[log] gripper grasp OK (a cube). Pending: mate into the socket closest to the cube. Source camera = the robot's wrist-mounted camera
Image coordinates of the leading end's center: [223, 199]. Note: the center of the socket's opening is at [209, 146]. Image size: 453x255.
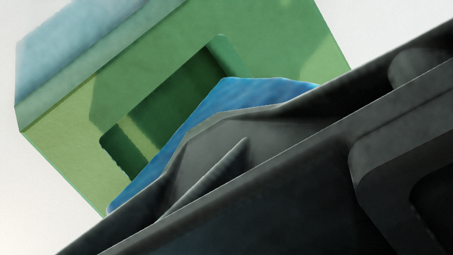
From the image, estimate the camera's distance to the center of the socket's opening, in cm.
19.8 cm
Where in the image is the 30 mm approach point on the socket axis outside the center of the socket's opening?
[242, 167]
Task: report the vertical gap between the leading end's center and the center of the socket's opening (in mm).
35.5
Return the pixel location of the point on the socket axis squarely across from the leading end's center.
[250, 172]
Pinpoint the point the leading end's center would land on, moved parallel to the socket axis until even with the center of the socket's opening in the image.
[186, 169]
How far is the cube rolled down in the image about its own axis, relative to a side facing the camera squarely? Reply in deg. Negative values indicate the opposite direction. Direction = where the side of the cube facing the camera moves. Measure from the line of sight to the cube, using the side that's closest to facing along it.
-19
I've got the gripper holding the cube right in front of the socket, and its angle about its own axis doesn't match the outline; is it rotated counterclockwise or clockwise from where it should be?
It's rotated 3° counterclockwise from where it should be.
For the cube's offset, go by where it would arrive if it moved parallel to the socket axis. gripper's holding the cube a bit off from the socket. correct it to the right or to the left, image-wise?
to the right
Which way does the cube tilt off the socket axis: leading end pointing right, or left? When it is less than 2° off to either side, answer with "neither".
Left
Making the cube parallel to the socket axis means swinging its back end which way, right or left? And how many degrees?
4° left
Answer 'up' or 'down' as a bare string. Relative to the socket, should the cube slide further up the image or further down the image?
up
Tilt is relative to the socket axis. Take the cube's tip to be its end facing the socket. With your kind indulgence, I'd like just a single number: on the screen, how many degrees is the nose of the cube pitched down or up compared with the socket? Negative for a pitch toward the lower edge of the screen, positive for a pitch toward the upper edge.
-6°
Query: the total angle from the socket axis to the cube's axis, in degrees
7
